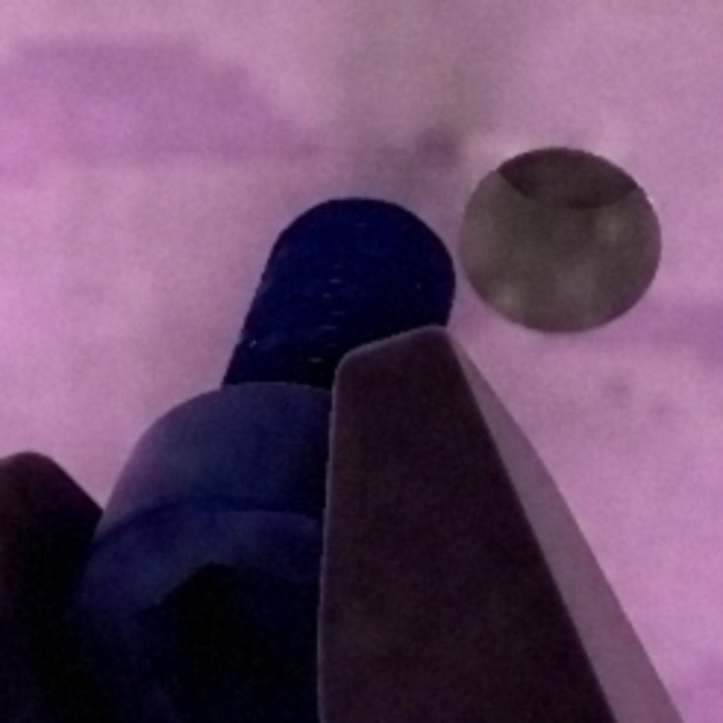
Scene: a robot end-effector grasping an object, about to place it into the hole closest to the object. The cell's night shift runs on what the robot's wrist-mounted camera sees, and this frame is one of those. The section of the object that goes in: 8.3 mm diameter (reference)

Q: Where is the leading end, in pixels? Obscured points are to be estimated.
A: (363, 276)

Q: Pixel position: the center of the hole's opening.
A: (558, 242)

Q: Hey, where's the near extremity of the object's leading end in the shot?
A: (378, 192)

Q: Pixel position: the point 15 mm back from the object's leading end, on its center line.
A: (304, 451)

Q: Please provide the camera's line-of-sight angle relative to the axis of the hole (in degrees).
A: 24°

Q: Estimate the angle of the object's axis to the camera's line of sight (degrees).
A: 29°

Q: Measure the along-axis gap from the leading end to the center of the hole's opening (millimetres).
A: 5.3 mm

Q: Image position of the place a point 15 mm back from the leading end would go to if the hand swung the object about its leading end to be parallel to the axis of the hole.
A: (316, 440)

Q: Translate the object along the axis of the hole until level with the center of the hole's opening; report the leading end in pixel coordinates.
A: (377, 227)

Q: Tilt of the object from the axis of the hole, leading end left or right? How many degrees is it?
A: Right, 1°

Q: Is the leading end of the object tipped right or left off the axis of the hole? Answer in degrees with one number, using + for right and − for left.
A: +1

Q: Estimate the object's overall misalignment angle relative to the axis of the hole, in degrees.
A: 3°
